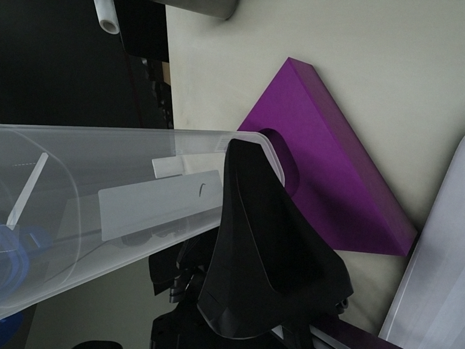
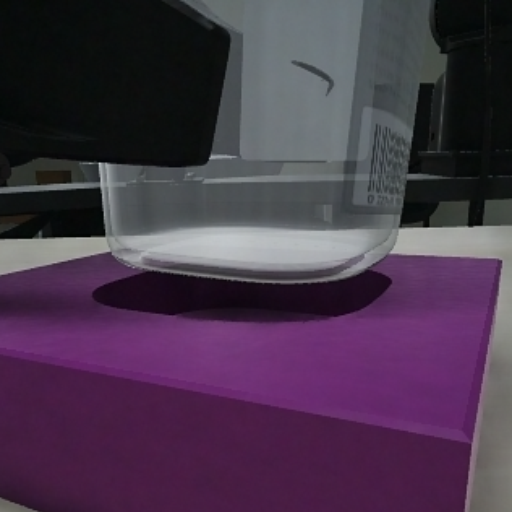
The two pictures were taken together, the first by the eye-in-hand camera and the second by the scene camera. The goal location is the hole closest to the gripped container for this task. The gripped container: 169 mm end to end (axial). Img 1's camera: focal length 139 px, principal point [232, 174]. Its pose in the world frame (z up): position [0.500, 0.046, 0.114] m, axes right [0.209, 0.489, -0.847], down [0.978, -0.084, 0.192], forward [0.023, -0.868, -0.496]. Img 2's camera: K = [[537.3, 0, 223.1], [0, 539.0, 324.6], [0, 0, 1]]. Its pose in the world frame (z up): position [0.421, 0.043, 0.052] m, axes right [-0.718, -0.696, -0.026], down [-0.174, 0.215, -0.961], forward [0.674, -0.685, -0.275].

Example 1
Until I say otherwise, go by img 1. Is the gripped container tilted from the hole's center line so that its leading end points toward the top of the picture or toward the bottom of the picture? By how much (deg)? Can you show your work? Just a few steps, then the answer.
Leading end at [256, 171]
50 mm back along its center line: [203, 181]
If it were straight, that would be at [204, 183]
The difference has a component of 2.3 px toward the top of the picture
At about 1.38 px/mm, that's 2.3 / 1.38 = 1.7 mm
Its back end leans asin(1.7 / 50) = 2° that way, so its leading end points toward the bottom of the picture
Answer: down, 2°

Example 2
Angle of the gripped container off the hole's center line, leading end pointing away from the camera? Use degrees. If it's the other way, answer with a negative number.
-1

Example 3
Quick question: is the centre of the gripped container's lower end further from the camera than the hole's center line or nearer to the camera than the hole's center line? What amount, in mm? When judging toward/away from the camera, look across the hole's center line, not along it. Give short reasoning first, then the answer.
Img 1: leading end at [256, 171], hole at [264, 168]
Img 2: leading end at [254, 257], hole at [245, 283]
Let g be the gap along the axis, d the offset away from img 1's camera, and s the offset downward in img 1
s ≈ 0.5 mm
In img 1 it looks 6.9 mm out along the axis: 0.74 g + 0.68 d = 6.9
In img 2 it looks 6.1 mm out along the axis: 0.98 g + 0.15 d + 0.13 s = 6.1
Solving: g = 5.5 mm, d = 4.1 mm
Answer: further, 4.1 mm

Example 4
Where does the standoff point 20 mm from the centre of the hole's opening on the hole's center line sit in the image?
[246, 173]

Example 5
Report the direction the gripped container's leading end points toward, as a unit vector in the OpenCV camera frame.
[0.86, -0.16, 0.49]

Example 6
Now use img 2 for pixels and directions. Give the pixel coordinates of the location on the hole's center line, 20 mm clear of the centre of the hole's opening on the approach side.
[243, 194]

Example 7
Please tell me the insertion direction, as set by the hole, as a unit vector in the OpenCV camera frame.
[0.03, 0.96, 0.27]

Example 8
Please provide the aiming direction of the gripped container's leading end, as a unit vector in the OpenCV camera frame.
[-0.01, 0.96, 0.29]

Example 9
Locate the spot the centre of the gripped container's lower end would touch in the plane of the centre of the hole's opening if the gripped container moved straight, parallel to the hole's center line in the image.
[254, 280]

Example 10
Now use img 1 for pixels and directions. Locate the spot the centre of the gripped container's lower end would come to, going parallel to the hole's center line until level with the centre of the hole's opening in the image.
[261, 170]

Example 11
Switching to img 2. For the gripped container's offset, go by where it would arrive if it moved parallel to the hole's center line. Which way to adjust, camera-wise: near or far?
Near.
